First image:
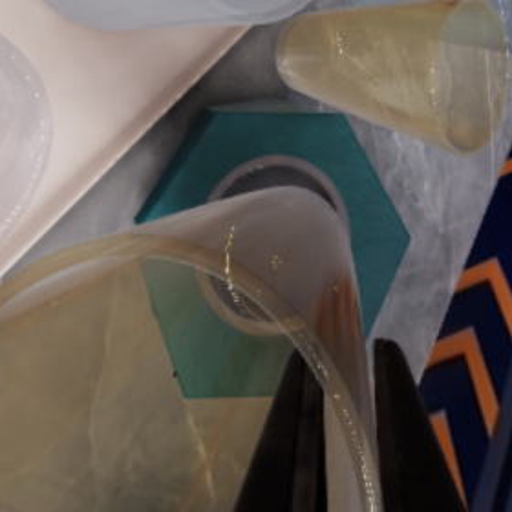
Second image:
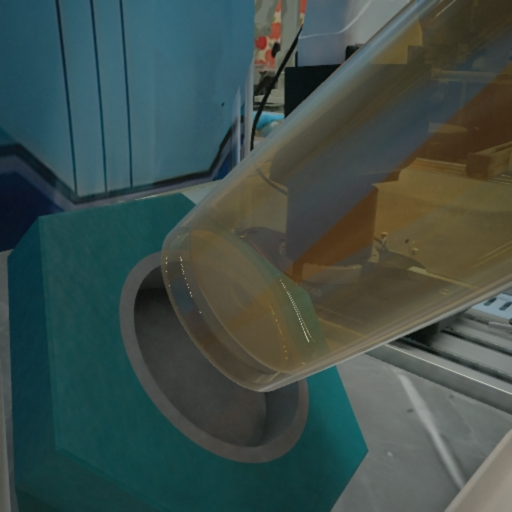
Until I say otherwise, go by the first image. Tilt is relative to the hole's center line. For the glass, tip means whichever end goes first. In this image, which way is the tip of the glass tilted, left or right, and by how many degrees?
Right, 9 degrees
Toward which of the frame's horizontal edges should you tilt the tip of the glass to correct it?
Toward the bottom edge
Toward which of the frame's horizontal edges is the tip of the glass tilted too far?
Toward the top edge
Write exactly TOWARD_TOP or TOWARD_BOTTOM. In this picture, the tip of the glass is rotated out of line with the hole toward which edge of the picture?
TOWARD_TOP
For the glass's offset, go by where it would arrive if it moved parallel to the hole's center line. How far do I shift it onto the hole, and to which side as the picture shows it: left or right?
7.4 mm to the left
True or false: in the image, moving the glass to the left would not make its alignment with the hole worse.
True
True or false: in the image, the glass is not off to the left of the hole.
True
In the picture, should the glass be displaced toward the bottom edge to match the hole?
No
